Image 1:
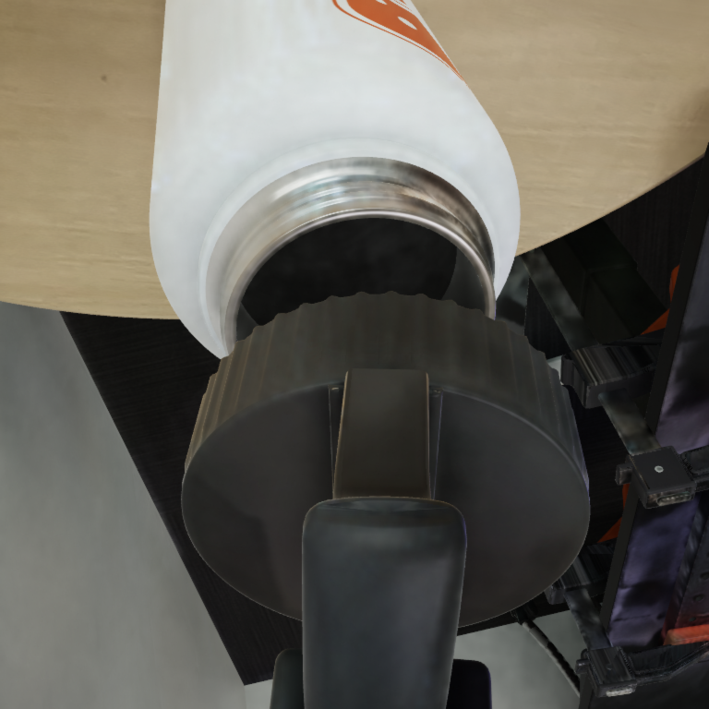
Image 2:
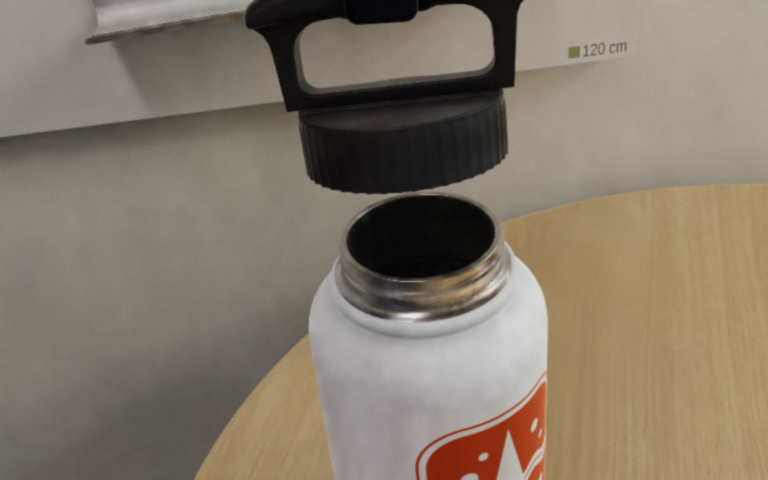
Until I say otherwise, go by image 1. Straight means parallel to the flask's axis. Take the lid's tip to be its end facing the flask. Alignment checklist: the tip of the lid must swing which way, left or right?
left
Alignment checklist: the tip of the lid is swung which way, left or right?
right
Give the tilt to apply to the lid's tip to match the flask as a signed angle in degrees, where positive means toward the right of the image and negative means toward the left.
-11.4°
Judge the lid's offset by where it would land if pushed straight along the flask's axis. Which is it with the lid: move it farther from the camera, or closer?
Move it closer to the camera, 2.1 mm.
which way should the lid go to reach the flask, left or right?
right
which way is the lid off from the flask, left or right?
left
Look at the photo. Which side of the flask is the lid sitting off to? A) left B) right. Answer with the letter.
A
